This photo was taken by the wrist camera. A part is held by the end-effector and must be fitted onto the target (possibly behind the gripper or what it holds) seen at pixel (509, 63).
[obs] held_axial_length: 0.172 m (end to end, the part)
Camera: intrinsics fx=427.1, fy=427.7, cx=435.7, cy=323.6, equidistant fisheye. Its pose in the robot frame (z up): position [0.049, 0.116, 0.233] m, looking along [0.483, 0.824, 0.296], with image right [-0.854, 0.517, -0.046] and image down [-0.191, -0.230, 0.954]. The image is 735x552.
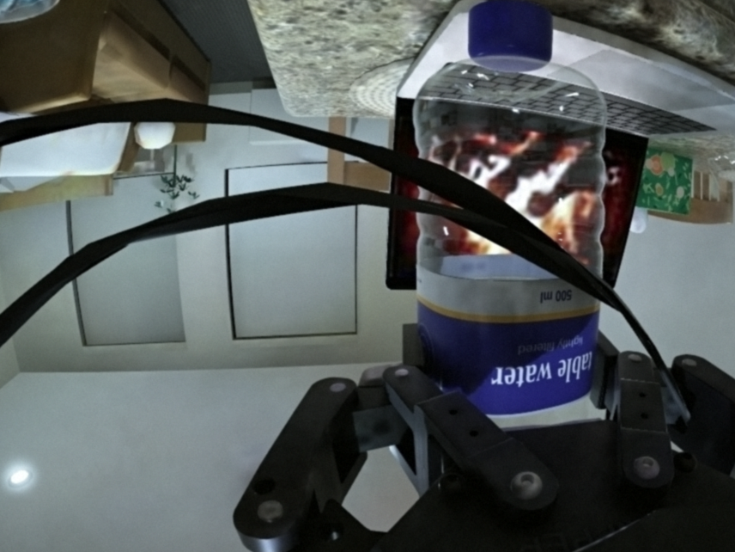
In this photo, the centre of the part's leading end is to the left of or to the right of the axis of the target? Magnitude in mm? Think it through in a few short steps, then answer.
Leading end at (506, 77), target at (509, 63)
Gap along the axis ≈ 8.1 mm
Pushed straight on, it lands at (507, 56)
Its miss has a component of 2.3 px left
Scale that way ≈ 2.83 px/mm
Offset = 2.3 / 2.83 = 0.8 mm
Answer: Left, 0.8 mm
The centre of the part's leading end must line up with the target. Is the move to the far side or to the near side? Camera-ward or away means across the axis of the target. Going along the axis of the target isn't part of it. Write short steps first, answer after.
Leading end at (506, 77), target at (509, 63)
Gap along the axis ≈ 8.1 mm
Pushed straight on, it lands at (507, 56)
Its miss has a component of 7.3 px to the near side
Scale that way ≈ 0.85 px/mm
Offset = 7.3 / 0.85 = 8.6 mm
Answer: Far side
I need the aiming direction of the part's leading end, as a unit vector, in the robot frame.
[0.06, -0.01, -1.00]
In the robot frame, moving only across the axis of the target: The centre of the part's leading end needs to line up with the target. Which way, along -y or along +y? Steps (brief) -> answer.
Move right ≈ 0.8 mm, along [-0.92, 0.38, 0.00]
Move to the far side ≈ 8.6 mm, along [0.38, 0.92, 0.00]
y: 0.8 × 0.38 + 8.6 × 0.92 = 8.2 mm
Answer: +y
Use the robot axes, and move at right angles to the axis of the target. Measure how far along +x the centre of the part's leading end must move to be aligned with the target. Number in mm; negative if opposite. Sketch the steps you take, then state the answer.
Move right ≈ 0.8 mm, along [-0.92, 0.38, 0.00]
Move to the far side ≈ 8.6 mm, along [0.38, 0.92, 0.00]
x: 0.8 × -0.92 + 8.6 × 0.38 = 2.5 mm
Answer: 2.5
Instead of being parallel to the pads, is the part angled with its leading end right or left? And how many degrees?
Right, 1°
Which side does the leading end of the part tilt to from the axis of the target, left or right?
Left
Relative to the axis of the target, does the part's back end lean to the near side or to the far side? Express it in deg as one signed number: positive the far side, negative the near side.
-1
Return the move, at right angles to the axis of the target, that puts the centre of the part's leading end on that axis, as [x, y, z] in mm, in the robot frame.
[2.5, 8.3, 0.0]
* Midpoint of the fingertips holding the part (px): (495, 336)
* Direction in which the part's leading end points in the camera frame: [-0.01, -0.96, -0.28]
